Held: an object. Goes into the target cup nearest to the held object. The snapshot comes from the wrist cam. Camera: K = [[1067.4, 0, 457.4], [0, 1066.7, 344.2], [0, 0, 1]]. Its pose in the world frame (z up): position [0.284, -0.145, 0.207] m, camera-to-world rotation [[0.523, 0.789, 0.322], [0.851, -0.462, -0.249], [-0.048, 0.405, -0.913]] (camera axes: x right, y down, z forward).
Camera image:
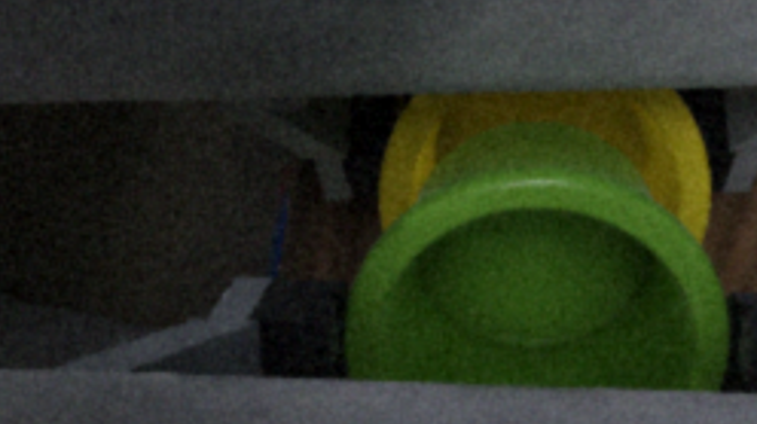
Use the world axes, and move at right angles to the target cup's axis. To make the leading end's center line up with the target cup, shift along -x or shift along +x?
-x
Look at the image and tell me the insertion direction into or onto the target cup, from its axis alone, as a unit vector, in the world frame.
[0.00, 0.00, -1.00]
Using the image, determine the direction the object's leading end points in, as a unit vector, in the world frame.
[-0.09, 0.07, -0.99]
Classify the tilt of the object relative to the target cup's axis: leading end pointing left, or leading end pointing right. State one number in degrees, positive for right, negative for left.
1.2
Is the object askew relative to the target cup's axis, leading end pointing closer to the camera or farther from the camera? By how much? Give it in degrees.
closer, 6.1°
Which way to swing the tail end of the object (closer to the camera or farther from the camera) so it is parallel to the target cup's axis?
closer
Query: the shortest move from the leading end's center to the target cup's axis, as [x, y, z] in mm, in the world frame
[-2.1, 3.3, 0.0]
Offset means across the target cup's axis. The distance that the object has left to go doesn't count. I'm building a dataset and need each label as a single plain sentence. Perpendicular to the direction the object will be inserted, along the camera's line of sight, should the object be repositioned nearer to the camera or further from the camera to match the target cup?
It should be repositioned nearer to the camera.
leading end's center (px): (533, 238)
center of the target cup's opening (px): (543, 206)
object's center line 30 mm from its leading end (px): (534, 329)
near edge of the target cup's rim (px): (534, 69)
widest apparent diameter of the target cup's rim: 272 px
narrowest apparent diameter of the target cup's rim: 257 px
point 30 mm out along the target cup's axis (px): (549, 268)
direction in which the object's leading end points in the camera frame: [0.06, -0.50, 0.86]
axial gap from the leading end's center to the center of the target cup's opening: 6 mm
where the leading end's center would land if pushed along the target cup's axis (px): (533, 226)
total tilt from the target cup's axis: 6.2°
